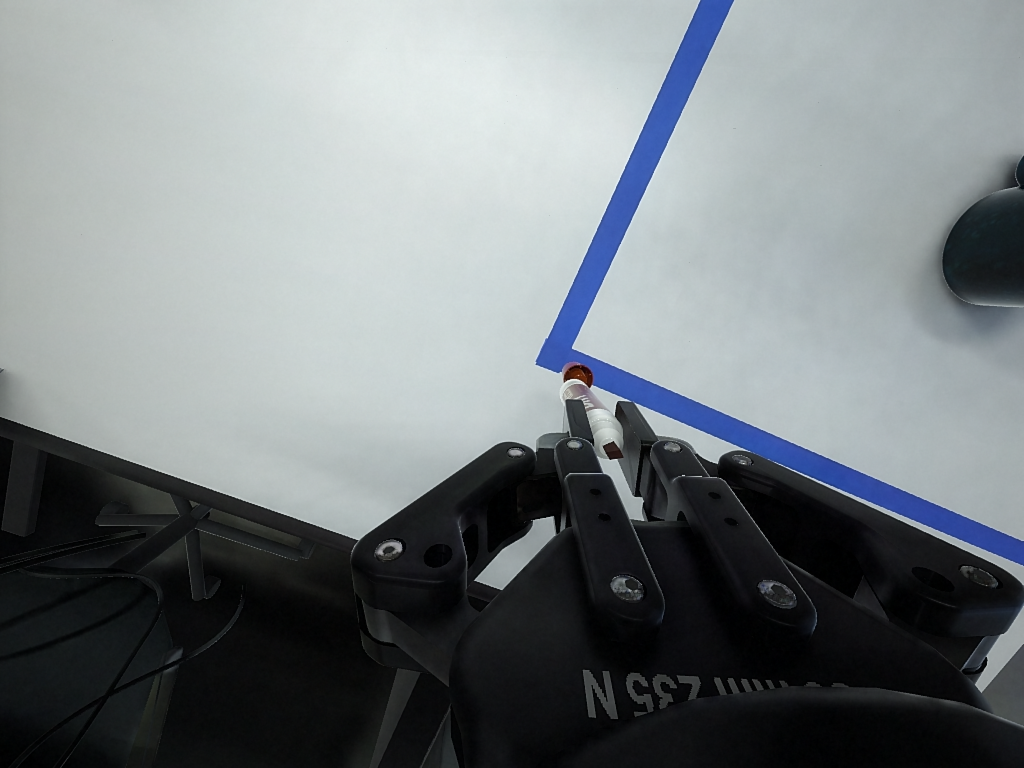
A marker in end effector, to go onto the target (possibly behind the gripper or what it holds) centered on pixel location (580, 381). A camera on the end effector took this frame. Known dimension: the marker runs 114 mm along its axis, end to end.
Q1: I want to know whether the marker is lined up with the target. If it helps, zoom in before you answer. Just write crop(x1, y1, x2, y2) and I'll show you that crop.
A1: crop(520, 350, 620, 450)
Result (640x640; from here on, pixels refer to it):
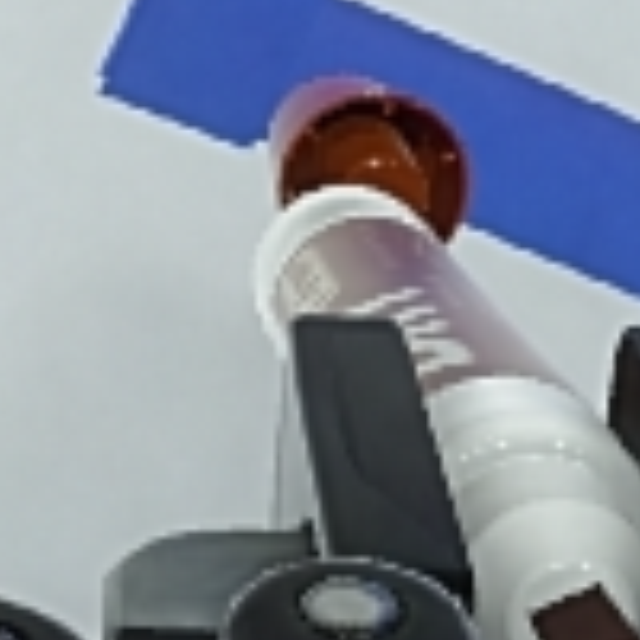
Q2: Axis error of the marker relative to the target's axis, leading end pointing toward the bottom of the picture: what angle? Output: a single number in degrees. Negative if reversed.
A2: 4
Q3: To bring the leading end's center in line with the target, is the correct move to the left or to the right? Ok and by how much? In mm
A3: 4.0 mm right
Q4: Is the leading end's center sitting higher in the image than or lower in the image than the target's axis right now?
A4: lower
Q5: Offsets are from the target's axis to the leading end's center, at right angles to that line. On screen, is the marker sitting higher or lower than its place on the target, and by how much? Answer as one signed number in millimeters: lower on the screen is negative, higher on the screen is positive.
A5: -6.9 mm
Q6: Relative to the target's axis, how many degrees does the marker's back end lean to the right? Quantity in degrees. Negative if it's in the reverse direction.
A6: -3
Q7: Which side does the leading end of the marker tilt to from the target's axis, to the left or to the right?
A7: right
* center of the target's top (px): x=384, y=199
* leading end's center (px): x=345, y=276
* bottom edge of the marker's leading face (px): x=342, y=367
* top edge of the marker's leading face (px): x=347, y=185
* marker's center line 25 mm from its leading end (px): x=380, y=330
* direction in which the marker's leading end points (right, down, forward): [0.03, -0.16, 0.99]
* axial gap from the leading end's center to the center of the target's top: 3.0 mm
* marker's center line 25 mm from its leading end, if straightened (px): x=392, y=350
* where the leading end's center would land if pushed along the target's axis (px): x=340, y=269
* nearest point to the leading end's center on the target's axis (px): x=389, y=206
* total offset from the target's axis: 8.0 mm
